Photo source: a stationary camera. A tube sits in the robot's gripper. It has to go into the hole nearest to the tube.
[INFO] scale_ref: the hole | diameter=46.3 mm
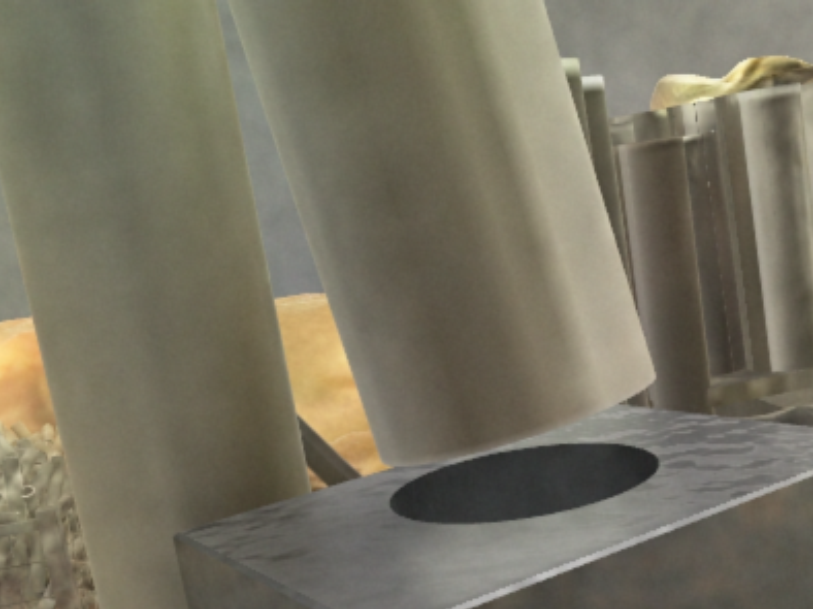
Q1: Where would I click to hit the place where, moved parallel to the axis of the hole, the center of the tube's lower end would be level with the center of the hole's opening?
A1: (530, 497)
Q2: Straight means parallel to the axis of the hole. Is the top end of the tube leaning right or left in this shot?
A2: Left.
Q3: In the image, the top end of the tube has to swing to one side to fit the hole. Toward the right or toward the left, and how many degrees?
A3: Toward the right, 8°
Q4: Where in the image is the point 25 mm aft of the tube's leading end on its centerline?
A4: (469, 266)
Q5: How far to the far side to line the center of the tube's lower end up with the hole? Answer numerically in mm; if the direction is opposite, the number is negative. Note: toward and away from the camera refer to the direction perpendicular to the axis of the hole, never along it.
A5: +12
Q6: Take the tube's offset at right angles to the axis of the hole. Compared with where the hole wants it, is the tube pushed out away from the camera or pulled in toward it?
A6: Pulled in
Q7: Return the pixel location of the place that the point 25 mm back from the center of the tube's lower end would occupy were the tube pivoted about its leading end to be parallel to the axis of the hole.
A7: (492, 260)
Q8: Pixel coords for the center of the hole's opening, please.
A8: (523, 479)
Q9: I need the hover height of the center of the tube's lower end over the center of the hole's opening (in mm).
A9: 13
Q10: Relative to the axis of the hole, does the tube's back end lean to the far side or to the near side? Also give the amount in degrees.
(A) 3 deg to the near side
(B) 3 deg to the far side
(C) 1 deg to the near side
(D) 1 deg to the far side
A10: B
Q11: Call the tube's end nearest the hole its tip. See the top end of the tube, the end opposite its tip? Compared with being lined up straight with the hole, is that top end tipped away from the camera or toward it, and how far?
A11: Away from the camera, 3 degrees.
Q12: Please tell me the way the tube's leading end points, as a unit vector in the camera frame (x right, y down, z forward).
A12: [0.30, 0.95, 0.12]
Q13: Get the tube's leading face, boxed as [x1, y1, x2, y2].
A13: [381, 370, 655, 466]
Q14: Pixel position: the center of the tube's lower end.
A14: (517, 416)
